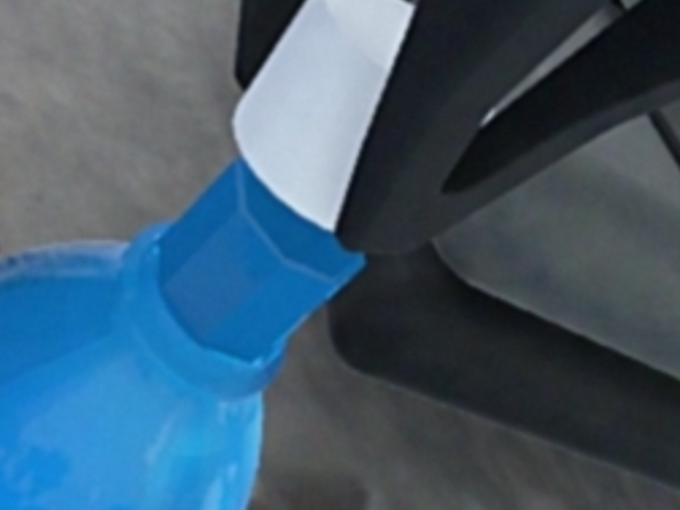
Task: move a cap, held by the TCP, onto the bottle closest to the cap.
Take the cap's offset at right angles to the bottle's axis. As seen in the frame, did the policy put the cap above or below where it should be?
Above
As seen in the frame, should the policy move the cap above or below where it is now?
Below
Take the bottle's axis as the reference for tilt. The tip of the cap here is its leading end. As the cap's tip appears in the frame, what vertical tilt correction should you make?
Tip tilted up
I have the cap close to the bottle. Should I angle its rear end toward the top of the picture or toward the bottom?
Bottom
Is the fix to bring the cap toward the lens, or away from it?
Toward the lens, 3 mm.
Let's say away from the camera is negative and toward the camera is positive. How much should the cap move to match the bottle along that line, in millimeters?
+3 mm
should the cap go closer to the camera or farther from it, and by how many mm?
closer to the camera, 3 mm
